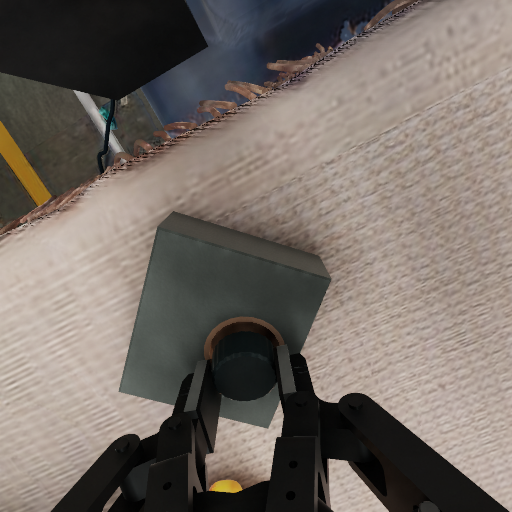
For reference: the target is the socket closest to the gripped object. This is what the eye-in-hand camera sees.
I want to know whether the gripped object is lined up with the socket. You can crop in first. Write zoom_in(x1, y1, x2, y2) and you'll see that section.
zoom_in(170, 300, 300, 430)
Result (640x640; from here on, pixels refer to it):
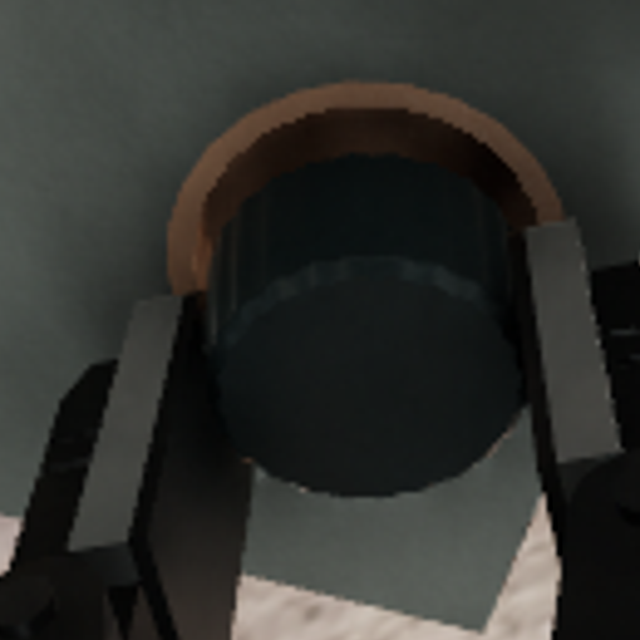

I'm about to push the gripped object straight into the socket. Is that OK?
Not yet. Tilt the gripped object's back end 3.0° left and 7.9° closer to the camera, pivoting on its leading end. Then slide it straight in.

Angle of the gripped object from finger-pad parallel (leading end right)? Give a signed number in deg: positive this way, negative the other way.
-0.4
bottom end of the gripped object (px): x=366, y=276
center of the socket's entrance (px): x=368, y=260
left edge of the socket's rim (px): x=192, y=254
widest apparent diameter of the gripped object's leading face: 315 px
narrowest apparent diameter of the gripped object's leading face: 238 px
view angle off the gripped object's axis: 43.0°
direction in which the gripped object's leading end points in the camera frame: [-0.05, -0.46, 0.89]
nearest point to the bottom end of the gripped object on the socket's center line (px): x=367, y=279
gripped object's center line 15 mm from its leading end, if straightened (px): x=362, y=373
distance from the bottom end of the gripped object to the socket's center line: 0.04 cm
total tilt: 8.5°
